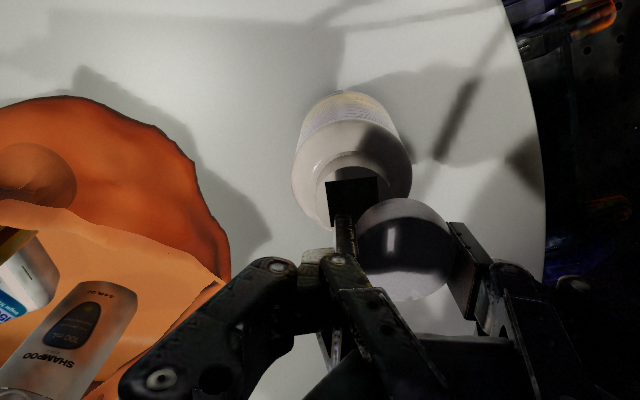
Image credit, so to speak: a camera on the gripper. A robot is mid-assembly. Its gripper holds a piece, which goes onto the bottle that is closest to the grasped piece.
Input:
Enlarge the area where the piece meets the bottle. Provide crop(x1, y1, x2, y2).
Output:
crop(240, 120, 490, 370)
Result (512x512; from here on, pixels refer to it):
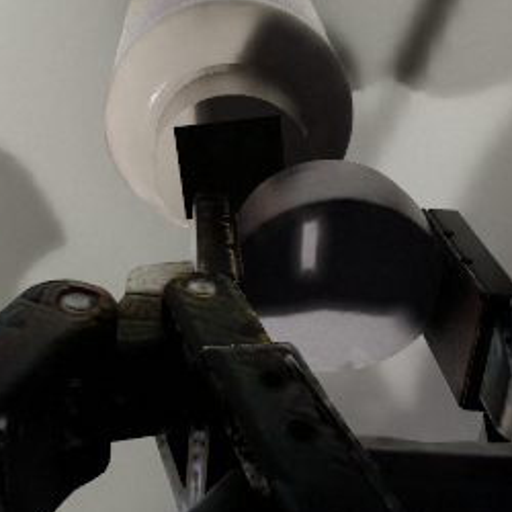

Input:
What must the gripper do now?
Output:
Tilt the piece's back end 2.4° right and 3.3° closer to the camera, pivoting on its leading end. Move the piece 15 mm left and 16 mm closer to the camera. Then guide it straight on.

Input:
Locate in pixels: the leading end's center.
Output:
(324, 239)

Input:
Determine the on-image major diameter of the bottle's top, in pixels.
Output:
160 px

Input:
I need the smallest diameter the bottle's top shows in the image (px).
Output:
142 px

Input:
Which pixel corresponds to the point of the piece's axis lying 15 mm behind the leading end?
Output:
(333, 286)

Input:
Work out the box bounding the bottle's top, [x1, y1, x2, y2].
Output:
[152, 94, 311, 238]

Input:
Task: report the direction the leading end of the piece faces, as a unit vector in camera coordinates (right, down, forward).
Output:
[0.06, -0.49, 0.87]

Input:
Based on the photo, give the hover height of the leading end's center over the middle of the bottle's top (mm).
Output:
7 mm

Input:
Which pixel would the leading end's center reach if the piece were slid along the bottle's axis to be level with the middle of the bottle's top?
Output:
(319, 221)

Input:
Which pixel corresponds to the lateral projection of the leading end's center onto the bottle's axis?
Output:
(233, 185)

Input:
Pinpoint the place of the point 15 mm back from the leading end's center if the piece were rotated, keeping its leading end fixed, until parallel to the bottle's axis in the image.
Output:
(336, 281)
